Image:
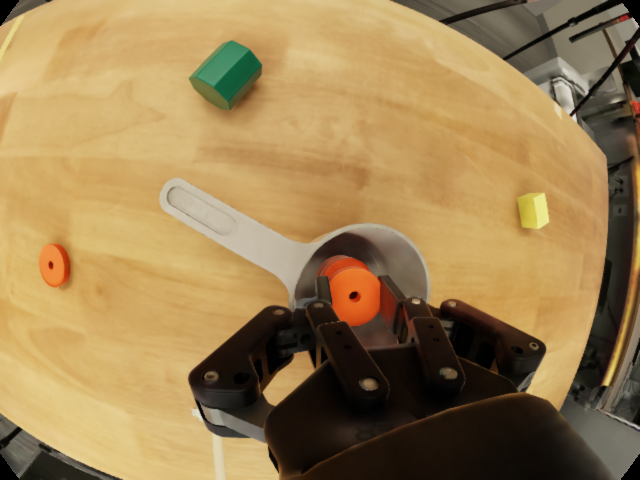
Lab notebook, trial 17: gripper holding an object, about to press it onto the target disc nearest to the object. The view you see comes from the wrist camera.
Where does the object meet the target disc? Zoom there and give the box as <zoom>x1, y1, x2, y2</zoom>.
<zoom>280, 220, 400, 340</zoom>
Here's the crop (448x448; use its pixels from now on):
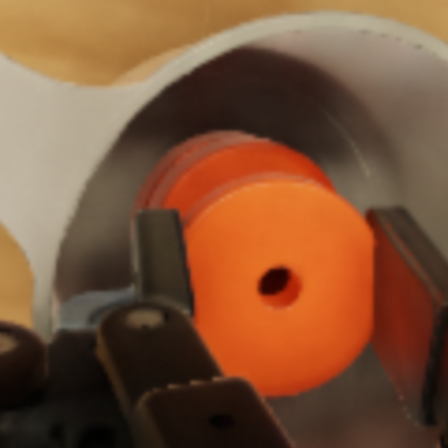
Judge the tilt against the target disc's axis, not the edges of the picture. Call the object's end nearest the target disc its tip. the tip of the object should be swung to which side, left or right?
left
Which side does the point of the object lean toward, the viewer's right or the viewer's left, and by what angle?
The viewer's right, 8°
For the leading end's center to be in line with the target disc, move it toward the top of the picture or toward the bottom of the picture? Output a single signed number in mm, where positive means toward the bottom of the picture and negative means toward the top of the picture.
-4
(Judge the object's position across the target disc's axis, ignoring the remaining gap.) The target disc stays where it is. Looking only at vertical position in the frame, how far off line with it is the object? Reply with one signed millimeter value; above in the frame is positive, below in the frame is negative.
-4 mm
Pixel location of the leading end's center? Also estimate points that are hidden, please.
[267, 278]
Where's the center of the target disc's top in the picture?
[252, 244]
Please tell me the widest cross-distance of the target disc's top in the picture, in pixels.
205
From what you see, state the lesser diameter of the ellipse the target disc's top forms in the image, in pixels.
188
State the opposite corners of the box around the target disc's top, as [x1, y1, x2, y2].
[152, 142, 347, 341]
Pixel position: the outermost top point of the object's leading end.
[268, 172]
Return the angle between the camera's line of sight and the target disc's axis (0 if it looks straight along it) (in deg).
22
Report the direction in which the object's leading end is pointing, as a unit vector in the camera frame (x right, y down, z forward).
[-0.05, -0.01, 1.00]
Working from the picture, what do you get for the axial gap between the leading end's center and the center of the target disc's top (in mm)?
9
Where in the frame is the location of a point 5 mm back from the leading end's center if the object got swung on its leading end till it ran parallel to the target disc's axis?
[276, 285]
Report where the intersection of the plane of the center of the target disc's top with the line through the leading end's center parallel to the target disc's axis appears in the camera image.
[251, 265]
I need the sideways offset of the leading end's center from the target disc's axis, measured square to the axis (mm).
4
